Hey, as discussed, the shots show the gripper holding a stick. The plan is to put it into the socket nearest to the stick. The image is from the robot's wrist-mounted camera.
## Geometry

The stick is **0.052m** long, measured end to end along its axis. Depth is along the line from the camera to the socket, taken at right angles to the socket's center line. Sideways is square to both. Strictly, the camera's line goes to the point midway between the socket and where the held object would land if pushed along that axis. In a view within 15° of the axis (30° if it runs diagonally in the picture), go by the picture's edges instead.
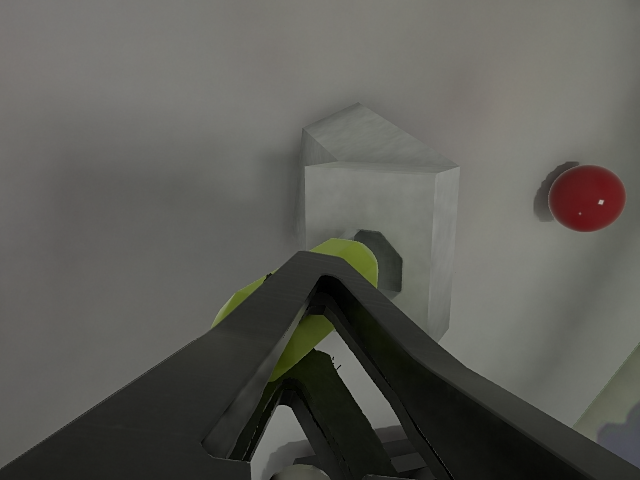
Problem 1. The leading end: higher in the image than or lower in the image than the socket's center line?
Higher
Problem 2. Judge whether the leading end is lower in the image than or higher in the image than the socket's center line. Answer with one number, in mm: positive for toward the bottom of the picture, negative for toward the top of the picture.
-2.3
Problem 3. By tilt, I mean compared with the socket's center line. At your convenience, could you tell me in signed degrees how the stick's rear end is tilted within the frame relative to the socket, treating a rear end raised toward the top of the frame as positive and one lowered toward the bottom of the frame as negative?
-3.3°
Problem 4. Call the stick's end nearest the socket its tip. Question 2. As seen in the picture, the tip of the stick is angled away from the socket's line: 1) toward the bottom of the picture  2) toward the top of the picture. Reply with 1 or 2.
2
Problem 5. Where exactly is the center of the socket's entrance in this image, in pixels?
x=363, y=269
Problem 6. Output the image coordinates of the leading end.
x=357, y=263
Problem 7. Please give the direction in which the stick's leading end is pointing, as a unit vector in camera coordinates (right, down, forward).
[0.52, -0.29, 0.80]
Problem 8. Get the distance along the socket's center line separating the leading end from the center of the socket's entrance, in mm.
1.2
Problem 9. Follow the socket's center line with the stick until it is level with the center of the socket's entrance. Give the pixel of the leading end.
x=358, y=262
